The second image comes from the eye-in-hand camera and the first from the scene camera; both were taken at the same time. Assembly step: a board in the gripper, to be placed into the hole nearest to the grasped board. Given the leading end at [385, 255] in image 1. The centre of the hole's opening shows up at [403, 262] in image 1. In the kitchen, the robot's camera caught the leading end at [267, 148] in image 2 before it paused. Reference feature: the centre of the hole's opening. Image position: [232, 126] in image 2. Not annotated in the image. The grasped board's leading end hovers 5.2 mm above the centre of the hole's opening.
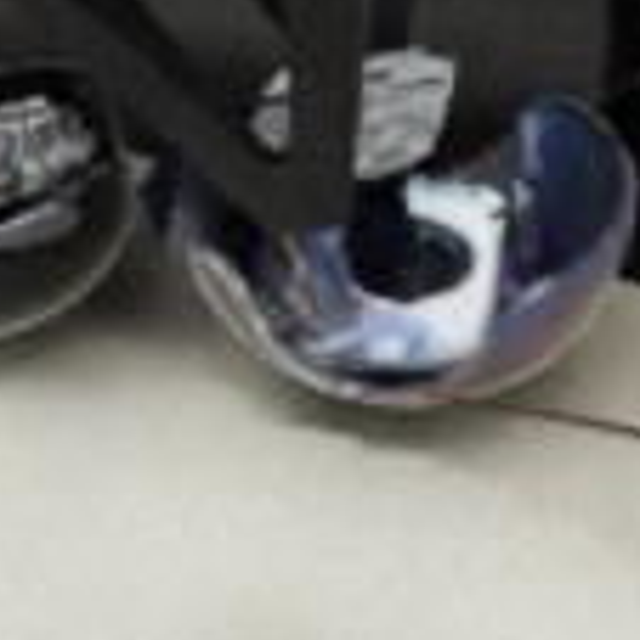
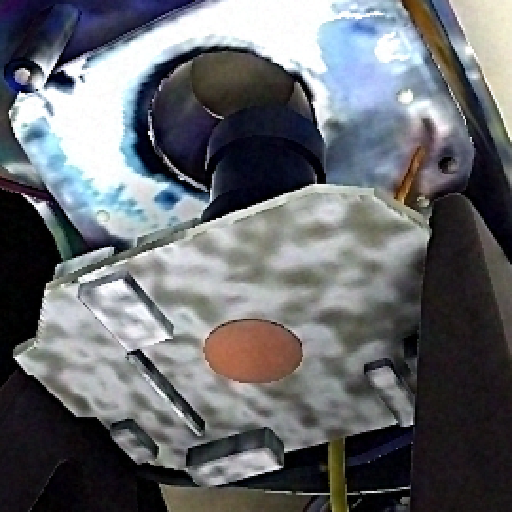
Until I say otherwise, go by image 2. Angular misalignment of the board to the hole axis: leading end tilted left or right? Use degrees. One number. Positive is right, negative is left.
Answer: -3
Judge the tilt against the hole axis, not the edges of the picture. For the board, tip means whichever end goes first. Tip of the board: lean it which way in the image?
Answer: Right
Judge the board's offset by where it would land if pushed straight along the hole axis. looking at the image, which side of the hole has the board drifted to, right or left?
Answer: right
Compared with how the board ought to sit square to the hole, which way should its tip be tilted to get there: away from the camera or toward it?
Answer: Away from the camera
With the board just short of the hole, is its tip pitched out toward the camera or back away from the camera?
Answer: Out toward the camera
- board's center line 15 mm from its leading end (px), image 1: [367, 191]
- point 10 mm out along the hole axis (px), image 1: [400, 222]
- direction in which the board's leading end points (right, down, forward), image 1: [0.29, 0.87, 0.39]
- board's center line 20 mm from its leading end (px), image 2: [259, 260]
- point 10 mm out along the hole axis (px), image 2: [224, 166]
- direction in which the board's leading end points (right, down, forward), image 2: [0.02, -0.57, 0.82]
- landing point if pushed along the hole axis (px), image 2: [270, 128]
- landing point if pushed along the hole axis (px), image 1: [387, 275]
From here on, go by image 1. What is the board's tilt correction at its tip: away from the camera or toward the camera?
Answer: The tip needs 5° away from the camera.
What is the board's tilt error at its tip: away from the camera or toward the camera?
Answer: The tip is off by 5° toward the camera.
